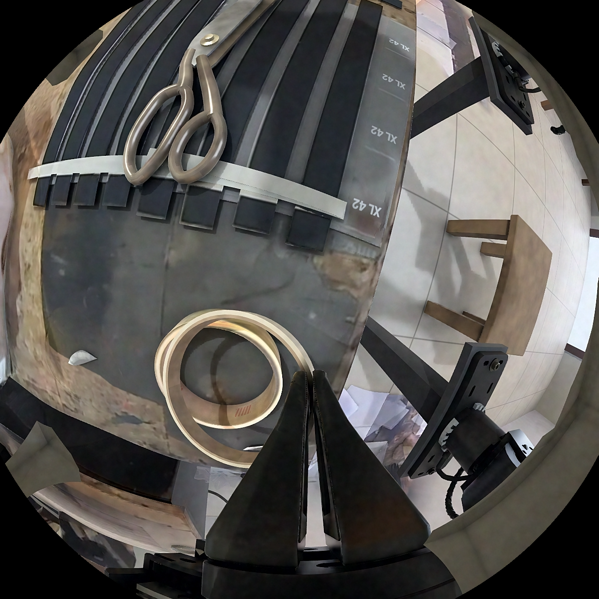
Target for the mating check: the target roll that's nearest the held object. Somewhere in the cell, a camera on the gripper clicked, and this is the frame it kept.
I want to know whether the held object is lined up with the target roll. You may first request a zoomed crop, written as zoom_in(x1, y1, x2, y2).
zoom_in(110, 190, 430, 510)
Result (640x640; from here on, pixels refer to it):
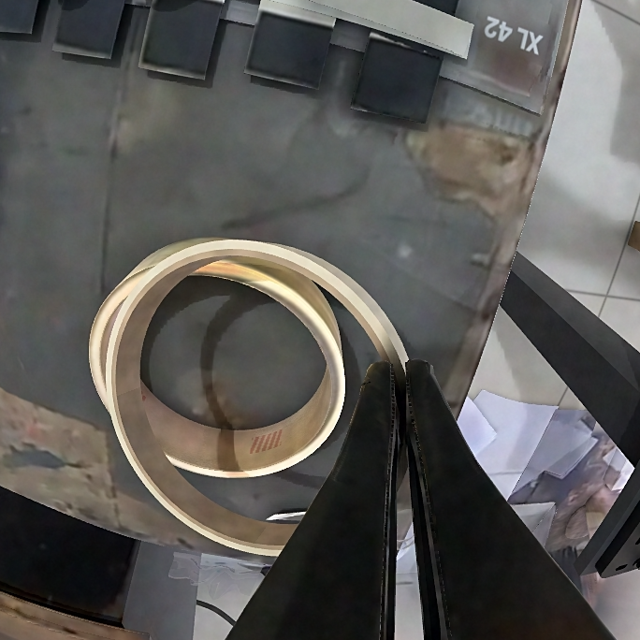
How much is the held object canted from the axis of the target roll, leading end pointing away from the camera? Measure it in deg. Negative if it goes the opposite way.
13.9
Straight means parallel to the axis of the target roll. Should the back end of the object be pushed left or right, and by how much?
Right, 21.0°
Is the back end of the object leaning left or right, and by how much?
Left, 21.0°
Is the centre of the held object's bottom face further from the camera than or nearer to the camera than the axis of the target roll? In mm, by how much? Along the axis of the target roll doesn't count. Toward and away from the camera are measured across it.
19.1 mm nearer
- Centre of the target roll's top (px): (210, 386)
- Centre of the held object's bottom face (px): (256, 400)
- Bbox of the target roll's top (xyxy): [88, 261, 344, 478]
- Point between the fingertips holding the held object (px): (399, 378)
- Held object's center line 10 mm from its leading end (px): (241, 411)
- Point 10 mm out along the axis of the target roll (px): (205, 404)
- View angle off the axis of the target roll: 37.5°
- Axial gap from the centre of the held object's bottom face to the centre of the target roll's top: 25.3 mm
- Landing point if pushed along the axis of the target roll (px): (264, 353)
